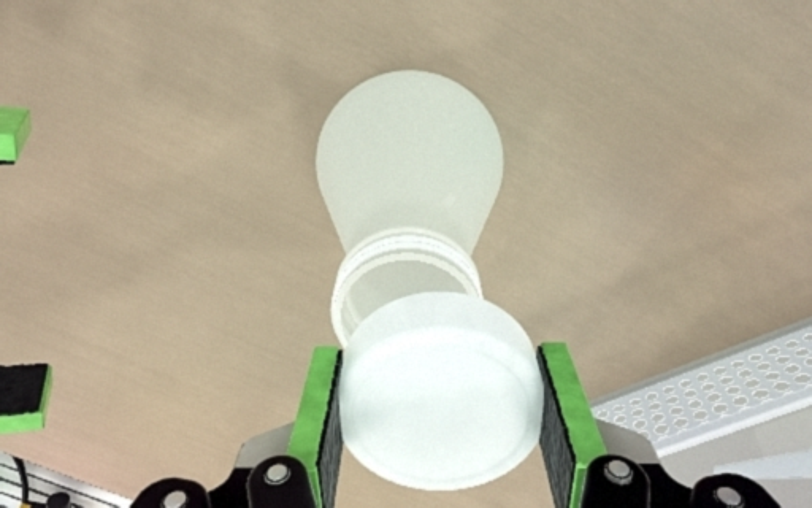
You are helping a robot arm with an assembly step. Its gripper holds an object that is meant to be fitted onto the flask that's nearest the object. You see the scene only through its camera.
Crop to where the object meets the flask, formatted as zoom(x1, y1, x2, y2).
zoom(260, 188, 580, 508)
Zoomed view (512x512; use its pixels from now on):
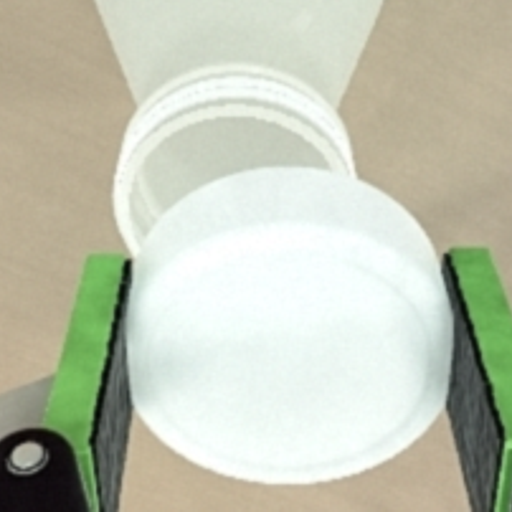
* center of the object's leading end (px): (285, 295)
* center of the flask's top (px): (237, 212)
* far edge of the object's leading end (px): (286, 409)
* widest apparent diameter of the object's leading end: 310 px
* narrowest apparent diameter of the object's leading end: 244 px
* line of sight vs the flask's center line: 32°
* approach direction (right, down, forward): [0.01, -0.44, 0.90]
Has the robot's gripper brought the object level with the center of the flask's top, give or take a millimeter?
no
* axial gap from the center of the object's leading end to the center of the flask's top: 18.6 mm
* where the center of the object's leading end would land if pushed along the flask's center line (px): (281, 236)
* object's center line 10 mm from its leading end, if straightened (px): (287, 332)
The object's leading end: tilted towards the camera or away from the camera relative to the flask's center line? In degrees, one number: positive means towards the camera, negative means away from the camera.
+2
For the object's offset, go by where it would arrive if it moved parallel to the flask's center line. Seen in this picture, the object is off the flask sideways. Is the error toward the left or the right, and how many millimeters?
Toward the right, 8.4 mm
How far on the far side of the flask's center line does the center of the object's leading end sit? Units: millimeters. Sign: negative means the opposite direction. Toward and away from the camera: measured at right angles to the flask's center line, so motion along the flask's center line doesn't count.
+5.7
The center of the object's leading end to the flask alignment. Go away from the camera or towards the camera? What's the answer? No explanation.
towards
